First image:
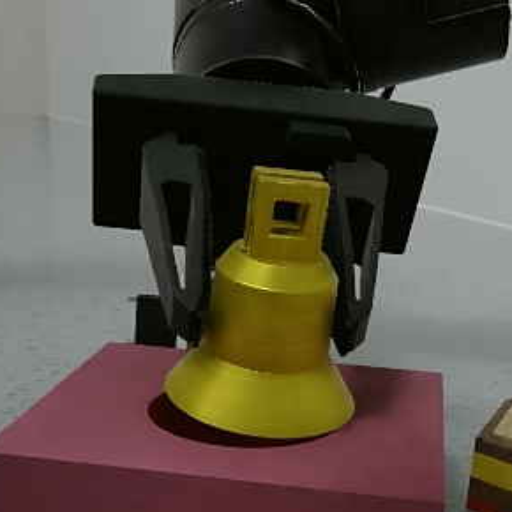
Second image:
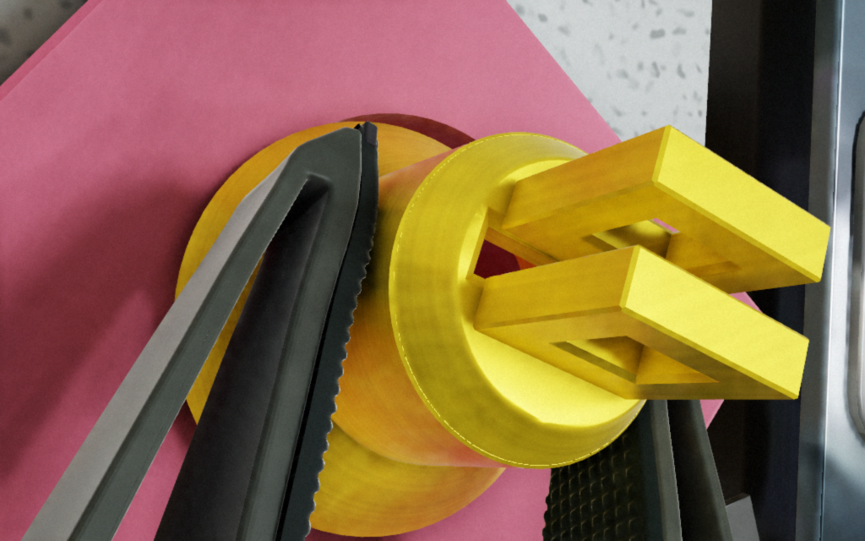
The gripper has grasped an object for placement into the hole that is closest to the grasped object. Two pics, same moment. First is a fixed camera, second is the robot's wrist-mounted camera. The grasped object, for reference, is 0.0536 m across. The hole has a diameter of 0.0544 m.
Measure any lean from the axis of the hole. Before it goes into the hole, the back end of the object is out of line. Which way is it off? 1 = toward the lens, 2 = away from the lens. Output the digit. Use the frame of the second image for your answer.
1

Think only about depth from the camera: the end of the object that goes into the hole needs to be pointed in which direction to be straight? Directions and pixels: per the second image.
Toward the camera

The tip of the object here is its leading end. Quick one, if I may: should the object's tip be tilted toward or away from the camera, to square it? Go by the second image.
Toward

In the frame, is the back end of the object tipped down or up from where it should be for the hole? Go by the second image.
up

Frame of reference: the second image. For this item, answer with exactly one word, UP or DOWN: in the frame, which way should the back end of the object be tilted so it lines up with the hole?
DOWN

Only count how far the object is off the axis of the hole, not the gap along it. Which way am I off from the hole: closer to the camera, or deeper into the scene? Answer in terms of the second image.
Closer to the camera.

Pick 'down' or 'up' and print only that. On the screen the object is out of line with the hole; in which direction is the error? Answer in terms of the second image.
down

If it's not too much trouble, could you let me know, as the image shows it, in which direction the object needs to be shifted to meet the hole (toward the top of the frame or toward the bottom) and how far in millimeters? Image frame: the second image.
Toward the top of the frame, 1.8 mm
